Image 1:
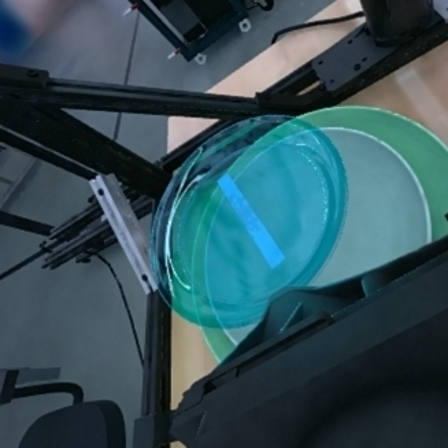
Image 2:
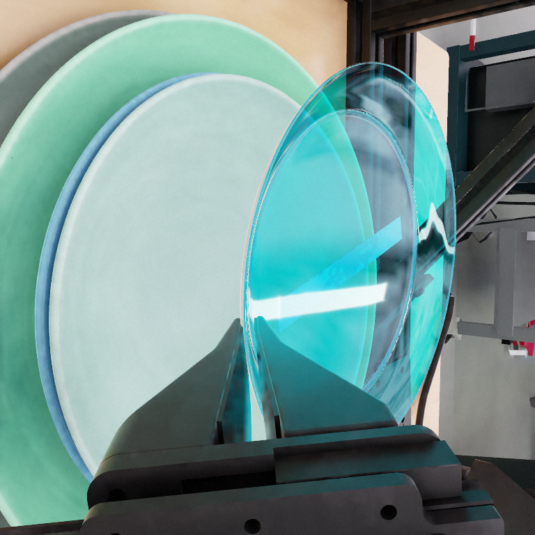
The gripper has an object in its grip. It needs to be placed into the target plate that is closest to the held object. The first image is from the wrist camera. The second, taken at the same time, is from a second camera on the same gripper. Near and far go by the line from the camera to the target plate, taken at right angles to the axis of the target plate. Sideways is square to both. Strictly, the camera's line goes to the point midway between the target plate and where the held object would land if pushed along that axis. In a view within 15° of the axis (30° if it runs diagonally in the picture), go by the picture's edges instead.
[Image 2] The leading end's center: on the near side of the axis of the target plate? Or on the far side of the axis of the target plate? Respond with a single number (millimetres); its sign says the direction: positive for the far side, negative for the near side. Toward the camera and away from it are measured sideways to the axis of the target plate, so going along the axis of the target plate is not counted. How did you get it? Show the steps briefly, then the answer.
Image 2: leading end at (346, 267), target plate at (255, 301)
Image 1: leading end at (247, 214), target plate at (296, 232)
Let g be the gap along the axis, d the offset away from image 2's camera, and s the offset downward in image 2
s ≈ -17.7 mm
In image 2 it looks 36.0 mm out along the axis: 0.77 g + 0.64 d + 0.03 s = 36.0
In image 1 it looks 8.5 mm across the axis (down is positive): -0.68 d - 0.73 s = 8.5
Solving: g = 42.0 mm, d = 6.5 mm
So: 6.5
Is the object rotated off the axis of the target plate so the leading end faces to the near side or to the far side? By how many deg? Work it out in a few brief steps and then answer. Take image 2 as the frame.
Leading end at (346, 267)
10 mm back along its center line: (368, 270)
If it were straight, that would be at (368, 268)
The difference has a component of 0.0 px to the near side
At about 1.22 px/mm, that's 0.0 / 1.22 = 0.0 mm
Its tail end leans asin(0.0 / 10) = 0° that way
So: 0°
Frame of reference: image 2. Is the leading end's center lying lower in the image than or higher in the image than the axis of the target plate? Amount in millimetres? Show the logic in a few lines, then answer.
Leading end at (346, 267), target plate at (255, 301)
Gap along the axis ≈ 42.2 mm
Pushed straight in, it lands at (267, 263)
Its miss has a component of 38.7 px toward the top of the picture
Scale that way ≈ 2.19 px/mm
Offset = 38.7 / 2.19 = 17.7 mm
So: 17.7 mm higher
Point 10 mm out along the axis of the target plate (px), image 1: (290, 228)
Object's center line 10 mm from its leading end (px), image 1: (240, 208)
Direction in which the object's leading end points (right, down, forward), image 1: [0.41, 0.41, 0.81]
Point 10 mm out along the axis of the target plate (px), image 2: (273, 303)
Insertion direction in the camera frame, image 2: [-0.78, -0.04, 0.63]
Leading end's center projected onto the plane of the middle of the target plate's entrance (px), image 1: (276, 231)
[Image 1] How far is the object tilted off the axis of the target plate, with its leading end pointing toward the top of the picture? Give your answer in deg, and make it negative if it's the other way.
-3
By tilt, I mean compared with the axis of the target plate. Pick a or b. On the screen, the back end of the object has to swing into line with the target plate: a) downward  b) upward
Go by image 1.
a
